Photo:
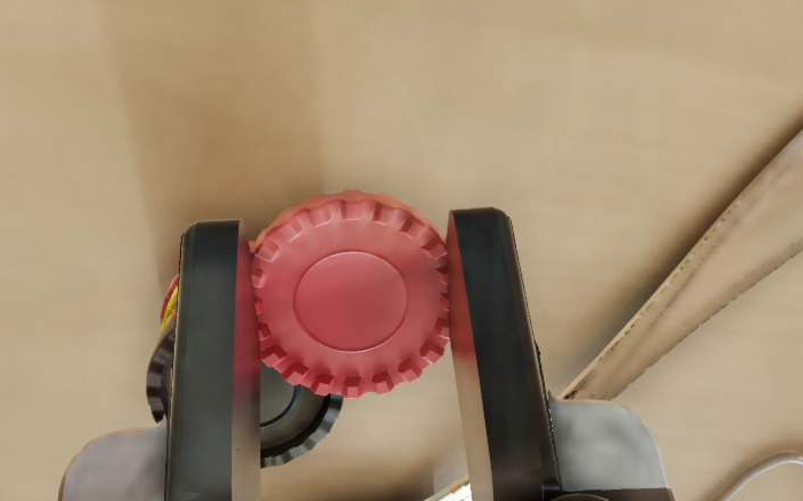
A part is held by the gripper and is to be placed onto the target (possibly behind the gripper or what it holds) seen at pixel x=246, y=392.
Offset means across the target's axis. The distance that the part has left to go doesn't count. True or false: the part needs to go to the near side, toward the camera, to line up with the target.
False
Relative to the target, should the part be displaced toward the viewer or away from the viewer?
Away from the viewer
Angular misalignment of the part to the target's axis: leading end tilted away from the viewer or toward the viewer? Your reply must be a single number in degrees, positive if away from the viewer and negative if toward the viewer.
0
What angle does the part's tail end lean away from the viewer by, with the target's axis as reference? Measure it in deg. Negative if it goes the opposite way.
0
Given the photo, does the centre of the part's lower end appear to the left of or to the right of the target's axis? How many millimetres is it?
Right, 15.8 mm
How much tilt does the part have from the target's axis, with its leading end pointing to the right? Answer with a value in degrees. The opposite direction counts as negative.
1
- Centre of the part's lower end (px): x=351, y=289
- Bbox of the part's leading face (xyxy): [242, 188, 458, 380]
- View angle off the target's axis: 35°
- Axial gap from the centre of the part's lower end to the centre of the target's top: 3.2 mm
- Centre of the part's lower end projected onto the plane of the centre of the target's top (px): x=350, y=279
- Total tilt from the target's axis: 1°
